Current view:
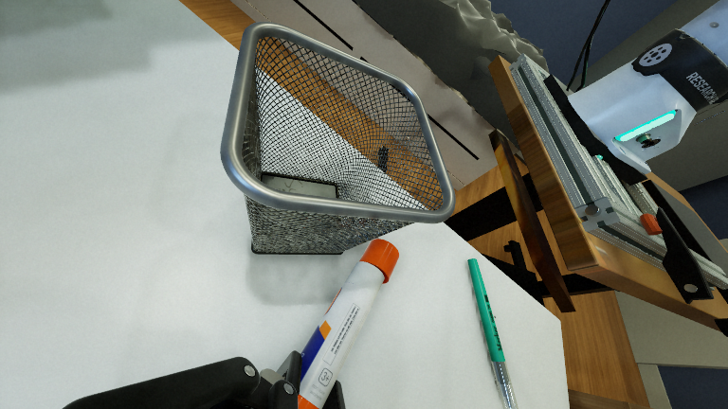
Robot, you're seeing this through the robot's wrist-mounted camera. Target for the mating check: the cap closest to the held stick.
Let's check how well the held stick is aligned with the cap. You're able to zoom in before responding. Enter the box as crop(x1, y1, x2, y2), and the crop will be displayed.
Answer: crop(260, 209, 460, 409)
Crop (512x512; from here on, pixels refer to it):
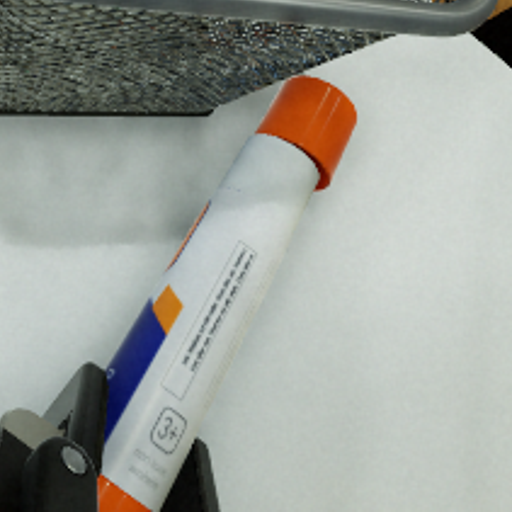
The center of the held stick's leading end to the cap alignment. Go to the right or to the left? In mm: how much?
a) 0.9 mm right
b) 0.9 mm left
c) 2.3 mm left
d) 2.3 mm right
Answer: d
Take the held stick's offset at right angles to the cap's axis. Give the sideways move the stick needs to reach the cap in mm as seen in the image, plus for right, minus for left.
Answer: +2.3 mm
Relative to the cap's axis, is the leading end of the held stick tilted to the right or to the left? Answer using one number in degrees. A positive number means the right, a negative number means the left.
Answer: +2
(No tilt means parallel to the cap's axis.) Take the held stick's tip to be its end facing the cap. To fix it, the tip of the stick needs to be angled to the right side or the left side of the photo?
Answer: It needs to be angled to the left side.
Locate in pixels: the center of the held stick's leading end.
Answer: (281, 161)
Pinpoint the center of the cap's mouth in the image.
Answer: (288, 164)
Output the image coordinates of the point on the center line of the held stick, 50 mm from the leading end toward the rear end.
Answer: (193, 322)
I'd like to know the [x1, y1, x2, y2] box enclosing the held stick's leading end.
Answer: [246, 134, 319, 187]
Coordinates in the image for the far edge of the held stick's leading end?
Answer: (274, 177)
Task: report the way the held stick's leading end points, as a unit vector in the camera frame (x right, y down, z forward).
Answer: [0.46, -0.62, 0.63]
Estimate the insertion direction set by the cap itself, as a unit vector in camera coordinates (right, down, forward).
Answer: [0.44, -0.64, 0.64]
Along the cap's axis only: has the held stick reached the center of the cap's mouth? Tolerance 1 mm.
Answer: Yes
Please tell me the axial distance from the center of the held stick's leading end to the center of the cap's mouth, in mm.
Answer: 0.6 mm
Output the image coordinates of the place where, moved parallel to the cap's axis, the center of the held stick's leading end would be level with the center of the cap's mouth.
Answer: (282, 159)
